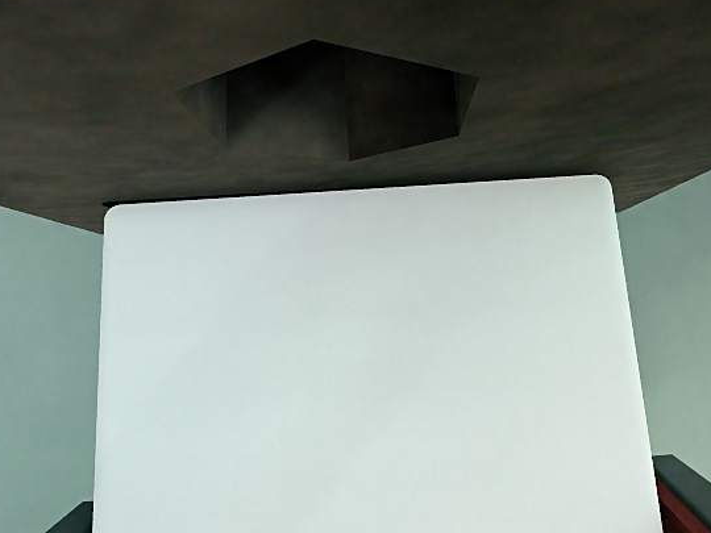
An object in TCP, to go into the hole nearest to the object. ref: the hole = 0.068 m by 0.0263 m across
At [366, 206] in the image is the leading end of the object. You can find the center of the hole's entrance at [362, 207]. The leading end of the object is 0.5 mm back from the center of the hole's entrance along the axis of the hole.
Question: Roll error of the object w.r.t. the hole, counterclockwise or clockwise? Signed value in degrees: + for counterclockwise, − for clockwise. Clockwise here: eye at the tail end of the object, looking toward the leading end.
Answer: 0.0

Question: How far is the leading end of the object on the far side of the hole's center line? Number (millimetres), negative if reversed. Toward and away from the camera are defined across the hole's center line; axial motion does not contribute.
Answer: -3.0

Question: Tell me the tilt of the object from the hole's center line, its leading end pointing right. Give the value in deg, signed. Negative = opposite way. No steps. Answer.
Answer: -0.3

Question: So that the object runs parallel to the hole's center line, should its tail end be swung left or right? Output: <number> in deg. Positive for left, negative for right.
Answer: 0.3
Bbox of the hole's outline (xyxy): [94, 172, 609, 233]
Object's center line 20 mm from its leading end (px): [374, 341]
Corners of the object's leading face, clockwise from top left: [99, 202], [613, 170], [557, 208], [176, 233]
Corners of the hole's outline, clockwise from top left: [94, 202], [609, 172], [552, 211], [176, 233]
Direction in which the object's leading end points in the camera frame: [-0.07, -0.98, 0.19]
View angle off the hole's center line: 78.1°
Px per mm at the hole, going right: 6.4
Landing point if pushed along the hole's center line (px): [366, 203]
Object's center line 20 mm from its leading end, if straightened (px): [373, 341]
